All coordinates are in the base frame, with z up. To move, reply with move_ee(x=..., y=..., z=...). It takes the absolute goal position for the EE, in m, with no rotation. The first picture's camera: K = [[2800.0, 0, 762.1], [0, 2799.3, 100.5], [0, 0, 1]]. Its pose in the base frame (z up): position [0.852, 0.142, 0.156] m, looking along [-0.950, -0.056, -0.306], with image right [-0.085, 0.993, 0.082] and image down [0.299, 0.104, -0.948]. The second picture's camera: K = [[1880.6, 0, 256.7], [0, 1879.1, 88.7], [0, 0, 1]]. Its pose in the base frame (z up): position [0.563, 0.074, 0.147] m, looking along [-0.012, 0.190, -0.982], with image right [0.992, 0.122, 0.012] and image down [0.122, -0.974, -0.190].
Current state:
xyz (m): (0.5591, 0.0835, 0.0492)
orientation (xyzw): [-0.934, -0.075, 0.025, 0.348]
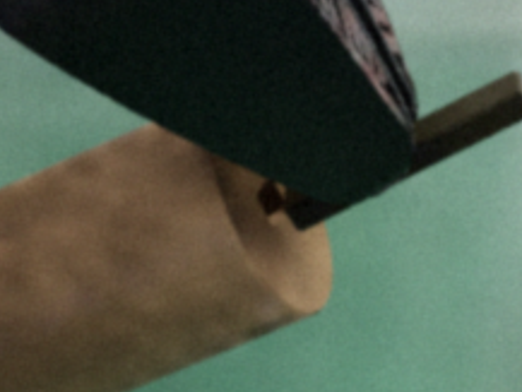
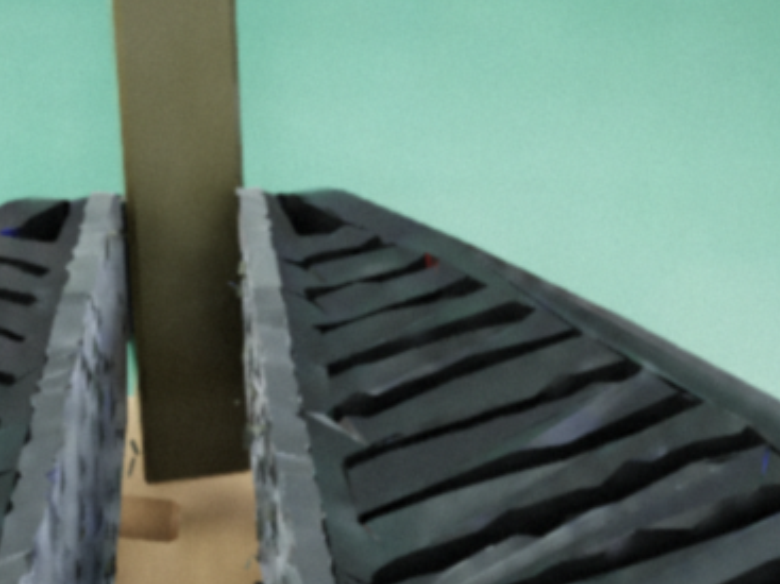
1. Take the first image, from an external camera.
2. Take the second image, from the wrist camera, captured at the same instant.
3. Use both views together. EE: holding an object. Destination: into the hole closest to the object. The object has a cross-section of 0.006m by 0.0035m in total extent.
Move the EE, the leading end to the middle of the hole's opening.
move_ee(x=0.5551, y=0.0804, z=0.0485)
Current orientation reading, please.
[-0.934, -0.075, 0.025, 0.348]
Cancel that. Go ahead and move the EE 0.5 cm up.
move_ee(x=0.5591, y=0.0835, z=0.0542)
